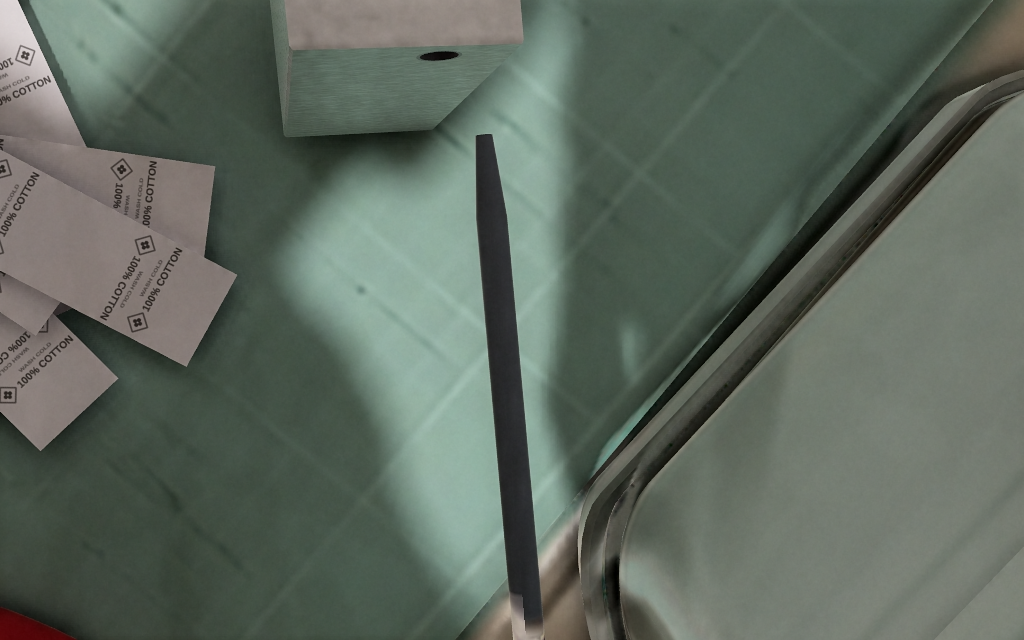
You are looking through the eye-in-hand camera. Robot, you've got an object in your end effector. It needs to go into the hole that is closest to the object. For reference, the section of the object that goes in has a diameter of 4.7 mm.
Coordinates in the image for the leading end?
(483, 135)
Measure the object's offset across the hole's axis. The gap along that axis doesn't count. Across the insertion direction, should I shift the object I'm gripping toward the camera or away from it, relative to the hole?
I should shift it away from the camera.
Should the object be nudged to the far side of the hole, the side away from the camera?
Yes
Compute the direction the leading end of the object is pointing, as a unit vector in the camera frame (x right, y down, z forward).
[-0.09, -0.99, -0.07]
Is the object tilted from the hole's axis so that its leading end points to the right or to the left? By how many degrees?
0°
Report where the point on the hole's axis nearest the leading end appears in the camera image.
(447, 141)
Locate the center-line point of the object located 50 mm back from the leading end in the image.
(514, 471)
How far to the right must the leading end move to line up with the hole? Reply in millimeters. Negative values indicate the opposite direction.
-5.5
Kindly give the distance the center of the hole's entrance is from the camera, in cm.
14.1 cm
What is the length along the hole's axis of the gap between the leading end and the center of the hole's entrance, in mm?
12.6 mm
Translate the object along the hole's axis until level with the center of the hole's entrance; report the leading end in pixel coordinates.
(476, 47)
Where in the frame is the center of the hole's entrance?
(439, 56)
